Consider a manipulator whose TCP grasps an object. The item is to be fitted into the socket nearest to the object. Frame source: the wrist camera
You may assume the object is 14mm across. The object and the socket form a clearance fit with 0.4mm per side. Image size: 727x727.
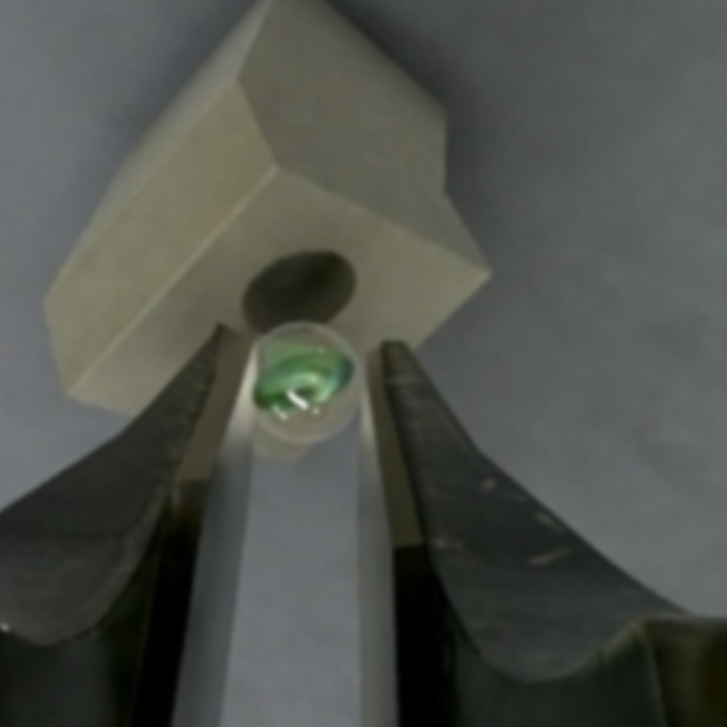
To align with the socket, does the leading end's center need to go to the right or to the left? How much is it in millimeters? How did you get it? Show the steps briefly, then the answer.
Leading end at (286, 333), socket at (299, 294)
Gap along the axis ≈ 4.5 mm
Pushed straight in, it lands at (275, 306)
Its miss has a component of 27.1 px to the left
Scale that way ≈ 8.14 px/mm
Offset = 27.1 / 8.14 = 3.3 mm
Final answer: 3.3 mm right
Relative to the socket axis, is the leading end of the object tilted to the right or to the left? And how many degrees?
3 degrees right
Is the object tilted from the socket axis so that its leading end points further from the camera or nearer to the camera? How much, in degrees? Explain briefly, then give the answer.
Leading end at (286, 333)
10 mm back along its center line: (310, 404)
If it were straight, that would be at (311, 395)
The difference has a component of 8.2 px further from the camera
At about 5.15 px/mm, that's 8.2 / 5.15 = 1.6 mm
Its rear end leans asin(1.6 / 10) = 9° that way, so its leading end points nearer to the camera
Final answer: 9 degrees nearer
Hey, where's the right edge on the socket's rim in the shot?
(355, 270)
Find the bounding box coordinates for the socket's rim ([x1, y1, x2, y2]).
[241, 249, 356, 336]
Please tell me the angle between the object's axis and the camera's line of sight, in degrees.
60
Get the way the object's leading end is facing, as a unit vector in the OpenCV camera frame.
[-0.28, -0.77, 0.58]
